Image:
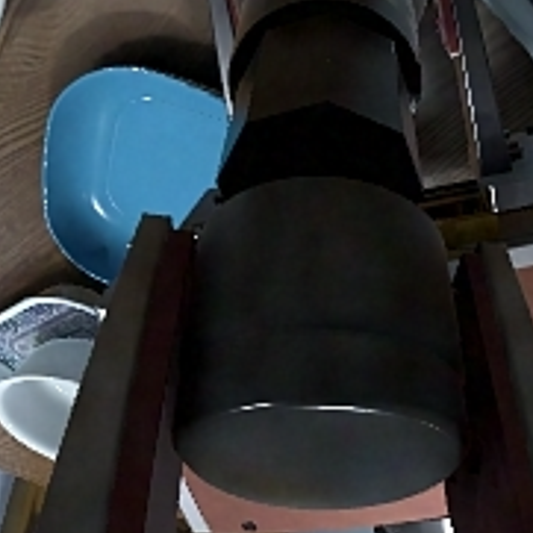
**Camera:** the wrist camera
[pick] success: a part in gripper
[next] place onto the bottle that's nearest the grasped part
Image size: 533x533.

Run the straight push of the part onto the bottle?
Not yet. Tilt the part's rear end 5 degrees towards the camera, pivoting on its leading end. Shift the part 8.3 mm towards the camera. Then slide it straight on.
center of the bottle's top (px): [320, 189]
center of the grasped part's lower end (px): [321, 266]
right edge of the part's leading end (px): [445, 267]
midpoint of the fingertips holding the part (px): [318, 300]
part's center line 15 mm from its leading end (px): [320, 370]
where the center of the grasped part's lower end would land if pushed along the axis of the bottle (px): [321, 237]
